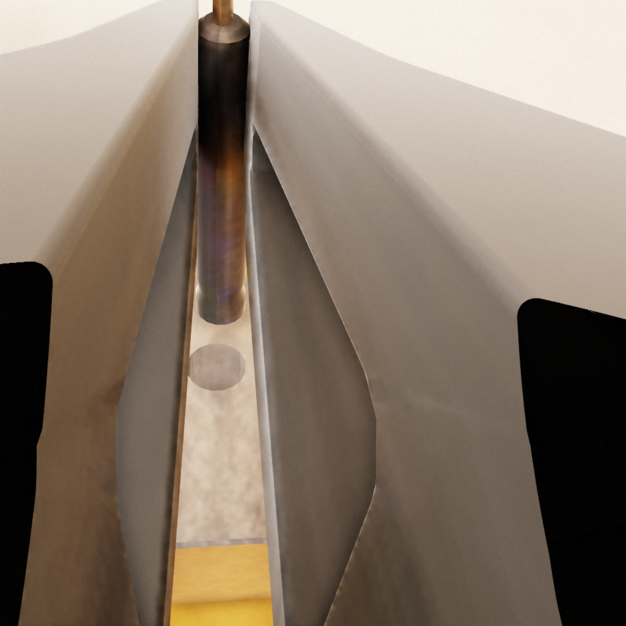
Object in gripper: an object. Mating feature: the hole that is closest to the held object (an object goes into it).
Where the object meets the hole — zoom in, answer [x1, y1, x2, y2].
[0, 140, 330, 470]
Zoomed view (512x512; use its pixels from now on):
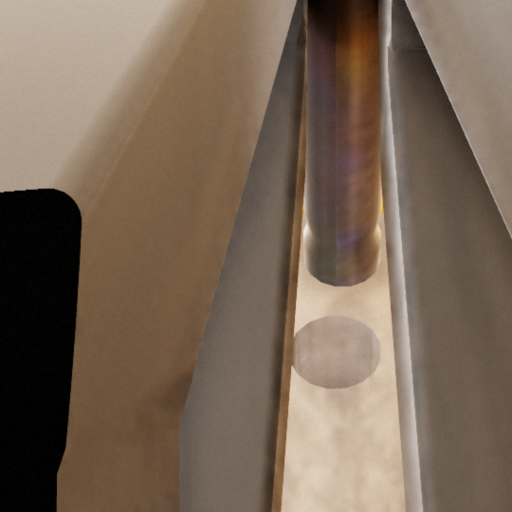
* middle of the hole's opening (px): (335,351)
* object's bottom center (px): (342,261)
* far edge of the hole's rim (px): (335,315)
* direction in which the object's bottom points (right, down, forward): [-0.10, 0.62, 0.78]
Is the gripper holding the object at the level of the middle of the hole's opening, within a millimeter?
no
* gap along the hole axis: 5.3 mm
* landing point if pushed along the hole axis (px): (342,296)
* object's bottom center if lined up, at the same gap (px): (335,316)
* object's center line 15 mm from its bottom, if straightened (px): (342,146)
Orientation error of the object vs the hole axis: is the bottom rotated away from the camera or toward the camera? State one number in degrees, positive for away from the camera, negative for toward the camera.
+3.2
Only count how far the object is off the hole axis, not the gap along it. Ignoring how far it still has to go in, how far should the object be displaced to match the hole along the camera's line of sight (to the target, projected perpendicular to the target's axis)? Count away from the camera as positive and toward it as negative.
-6.9 mm
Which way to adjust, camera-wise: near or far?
Near.
